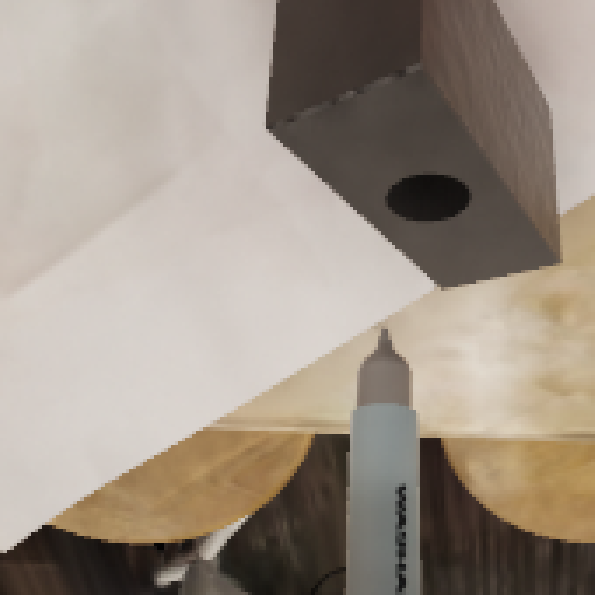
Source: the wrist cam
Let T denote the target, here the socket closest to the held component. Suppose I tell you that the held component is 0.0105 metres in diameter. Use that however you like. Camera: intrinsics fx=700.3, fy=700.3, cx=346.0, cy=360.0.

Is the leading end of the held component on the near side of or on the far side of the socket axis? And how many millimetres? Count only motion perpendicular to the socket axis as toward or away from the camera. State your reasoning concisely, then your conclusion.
Leading end at (385, 328), socket at (428, 199)
Gap along the axis ≈ 28.8 mm
Pushed straight in, it lands at (388, 178)
Its miss has a component of 21.2 px to the near side
Scale that way ≈ 3.17 px/mm
Offset = 21.2 / 3.17 = 6.7 mm
Answer: Near side, 6.7 mm

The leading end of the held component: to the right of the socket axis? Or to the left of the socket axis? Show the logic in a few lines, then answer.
Leading end at (385, 328), socket at (428, 199)
Gap along the axis ≈ 28.8 mm
Pushed straight in, it lands at (388, 178)
Its miss has a component of 40.1 px left
Scale that way ≈ 5.55 px/mm
Offset = 40.1 / 5.55 = 7.2 mm
Answer: Left
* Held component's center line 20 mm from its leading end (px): (384, 447)
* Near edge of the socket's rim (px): (429, 174)
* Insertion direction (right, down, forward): [0.04, -0.94, 0.34]
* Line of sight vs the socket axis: 57°
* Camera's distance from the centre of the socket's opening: 13.4 cm
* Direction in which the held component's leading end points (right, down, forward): [0.03, -0.92, 0.39]
